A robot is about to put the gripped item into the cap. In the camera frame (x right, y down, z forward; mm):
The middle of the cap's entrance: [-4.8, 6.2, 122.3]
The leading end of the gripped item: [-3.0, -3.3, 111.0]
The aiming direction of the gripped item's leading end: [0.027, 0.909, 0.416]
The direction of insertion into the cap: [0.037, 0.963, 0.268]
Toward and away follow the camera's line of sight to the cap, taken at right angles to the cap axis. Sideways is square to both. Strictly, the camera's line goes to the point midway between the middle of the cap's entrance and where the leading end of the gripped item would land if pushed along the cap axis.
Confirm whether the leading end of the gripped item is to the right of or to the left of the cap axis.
right

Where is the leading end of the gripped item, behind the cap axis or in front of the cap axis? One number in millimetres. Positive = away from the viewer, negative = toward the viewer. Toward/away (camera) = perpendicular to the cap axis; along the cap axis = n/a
-8.5

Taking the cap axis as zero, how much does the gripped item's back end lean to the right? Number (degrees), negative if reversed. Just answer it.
0.1

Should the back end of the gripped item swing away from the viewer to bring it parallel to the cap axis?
yes
